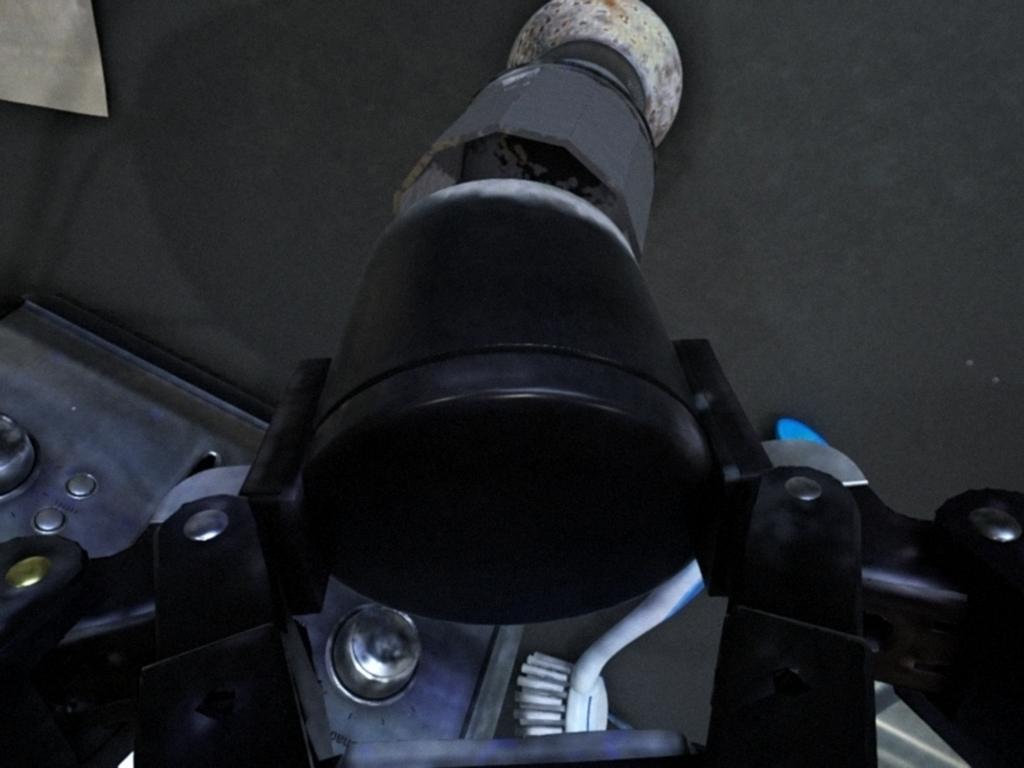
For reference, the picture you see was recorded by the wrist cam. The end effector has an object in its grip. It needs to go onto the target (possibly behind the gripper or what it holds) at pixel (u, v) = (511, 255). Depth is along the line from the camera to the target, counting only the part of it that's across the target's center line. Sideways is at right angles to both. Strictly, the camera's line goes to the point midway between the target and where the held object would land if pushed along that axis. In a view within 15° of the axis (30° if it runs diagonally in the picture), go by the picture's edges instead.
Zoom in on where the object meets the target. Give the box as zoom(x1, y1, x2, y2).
zoom(170, 60, 790, 680)
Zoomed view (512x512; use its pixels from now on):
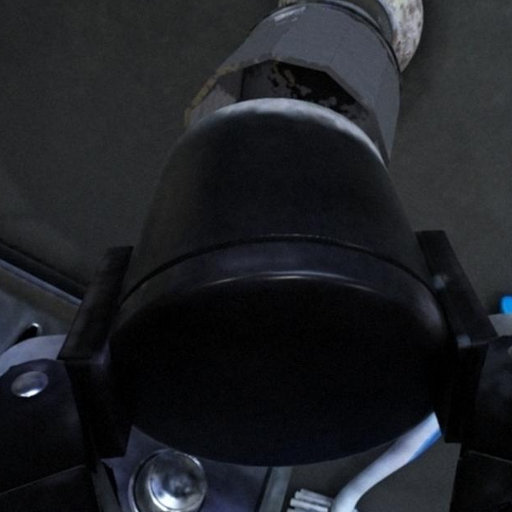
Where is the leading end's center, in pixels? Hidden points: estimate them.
[273, 193]
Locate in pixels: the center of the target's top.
[281, 161]
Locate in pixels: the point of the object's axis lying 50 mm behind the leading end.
[276, 386]
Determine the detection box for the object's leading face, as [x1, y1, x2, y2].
[161, 95, 385, 269]
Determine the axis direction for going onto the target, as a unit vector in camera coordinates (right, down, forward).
[0.21, -0.55, 0.81]
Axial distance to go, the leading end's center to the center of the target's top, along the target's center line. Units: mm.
9.2 mm
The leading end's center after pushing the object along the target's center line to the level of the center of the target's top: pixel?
[282, 175]
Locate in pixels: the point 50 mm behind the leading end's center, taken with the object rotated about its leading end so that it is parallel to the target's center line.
[204, 335]
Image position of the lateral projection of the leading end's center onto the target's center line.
[273, 178]
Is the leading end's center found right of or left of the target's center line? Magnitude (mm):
Right, 1.7 mm
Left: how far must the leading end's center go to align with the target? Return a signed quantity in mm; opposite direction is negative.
1.7
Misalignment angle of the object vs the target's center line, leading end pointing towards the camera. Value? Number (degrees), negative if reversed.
7
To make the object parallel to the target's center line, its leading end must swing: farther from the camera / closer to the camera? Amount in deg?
Farther, 7 deg
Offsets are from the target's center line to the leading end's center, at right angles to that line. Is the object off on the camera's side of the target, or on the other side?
the other side
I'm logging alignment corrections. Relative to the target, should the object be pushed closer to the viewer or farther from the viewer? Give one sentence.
It should be pushed closer to the viewer.
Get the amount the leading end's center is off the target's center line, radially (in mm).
3.8 mm
